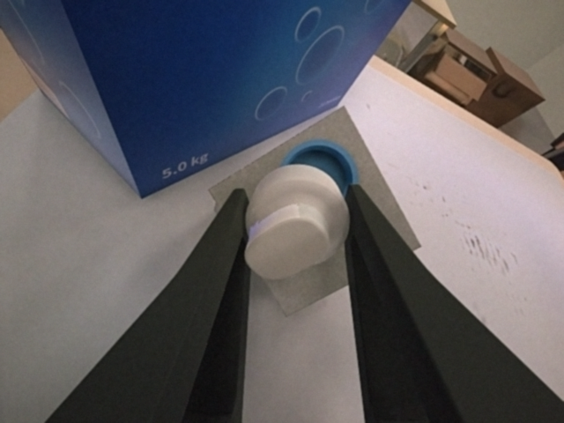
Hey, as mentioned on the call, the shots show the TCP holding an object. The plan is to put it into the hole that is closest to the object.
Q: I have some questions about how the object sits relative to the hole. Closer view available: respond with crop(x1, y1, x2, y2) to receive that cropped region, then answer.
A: crop(210, 100, 380, 270)
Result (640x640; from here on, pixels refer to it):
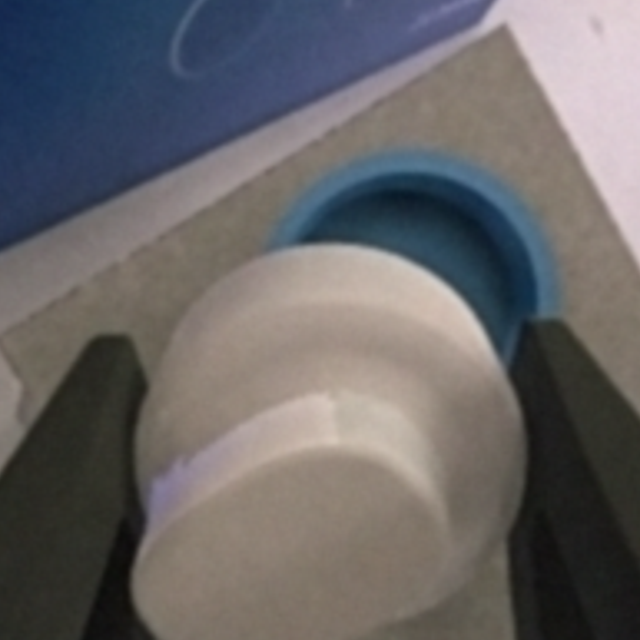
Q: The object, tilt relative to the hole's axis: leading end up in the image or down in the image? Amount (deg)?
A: 20.5 degrees up
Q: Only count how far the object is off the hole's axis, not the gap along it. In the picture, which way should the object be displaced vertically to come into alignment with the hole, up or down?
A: Up
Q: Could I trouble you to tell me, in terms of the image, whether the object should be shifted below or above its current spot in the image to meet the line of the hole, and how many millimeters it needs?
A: Above, 11 mm
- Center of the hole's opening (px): (405, 306)
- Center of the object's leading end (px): (326, 410)
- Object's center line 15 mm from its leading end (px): (328, 489)
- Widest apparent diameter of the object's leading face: 340 px
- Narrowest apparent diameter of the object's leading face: 304 px
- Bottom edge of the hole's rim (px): (402, 436)
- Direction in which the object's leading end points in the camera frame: [0.05, -0.45, 0.89]
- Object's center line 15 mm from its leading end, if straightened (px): (328, 428)
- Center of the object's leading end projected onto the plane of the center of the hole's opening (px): (324, 387)
